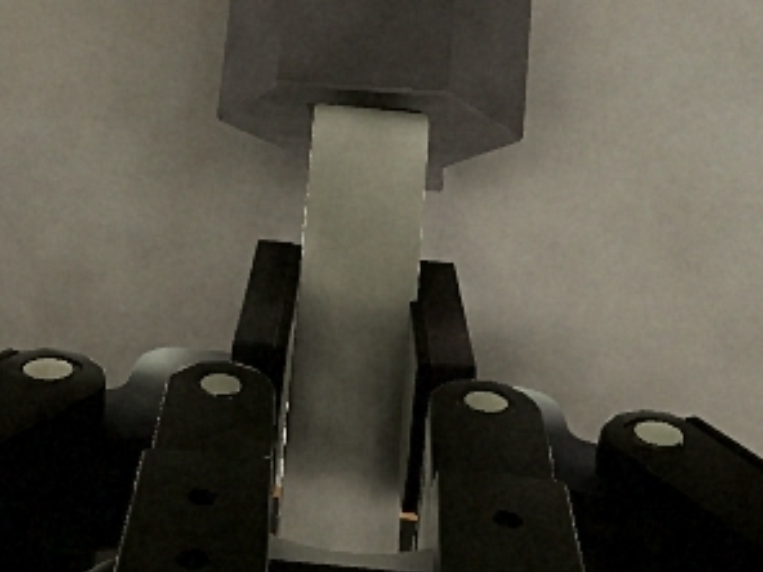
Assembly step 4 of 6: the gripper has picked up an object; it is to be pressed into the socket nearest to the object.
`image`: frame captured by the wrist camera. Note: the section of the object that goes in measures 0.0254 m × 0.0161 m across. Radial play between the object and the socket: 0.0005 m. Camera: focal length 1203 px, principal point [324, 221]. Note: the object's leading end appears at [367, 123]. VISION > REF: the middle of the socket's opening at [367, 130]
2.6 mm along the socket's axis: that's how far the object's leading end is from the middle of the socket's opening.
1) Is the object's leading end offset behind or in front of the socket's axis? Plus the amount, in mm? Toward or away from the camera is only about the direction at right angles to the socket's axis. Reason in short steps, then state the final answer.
Leading end at [367, 123], socket at [367, 130]
Gap along the axis ≈ 2.6 mm
Pushed straight in, it lands at [369, 106]
Its miss has a component of 24.1 px toward the viewer
Scale that way ≈ 1.84 px/mm
Offset = 24.1 / 1.84 = 13.1 mm
So: 13.1 mm in front

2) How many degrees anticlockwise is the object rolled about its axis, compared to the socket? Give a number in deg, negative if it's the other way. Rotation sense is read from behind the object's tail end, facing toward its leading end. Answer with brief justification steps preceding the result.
Across its leading end, its midline runs from [313, 118] to [422, 128]
Matched to the socket, that would run from [313, 120] to [422, 127]
So it's rolled about 6° clockwise
So: -6

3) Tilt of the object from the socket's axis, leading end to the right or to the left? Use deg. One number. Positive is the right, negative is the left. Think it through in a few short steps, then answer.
Leading end at [367, 123]
50 mm back along its center line: [338, 469]
If it were straight, that would be at [336, 469]
The difference has a component of 1.7 px to the right
At about 7.19 px/mm, that's 1.7 / 7.19 = 0.2 mm
Its tail end leans asin(0.2 / 50) = 0° that way
So: 0

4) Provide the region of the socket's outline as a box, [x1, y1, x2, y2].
[306, 102, 421, 156]

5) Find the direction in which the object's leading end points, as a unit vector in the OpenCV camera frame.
[0.09, -0.98, 0.18]

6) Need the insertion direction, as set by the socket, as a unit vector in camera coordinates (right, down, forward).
[0.09, -0.98, 0.19]

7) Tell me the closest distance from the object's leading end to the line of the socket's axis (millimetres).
13.1
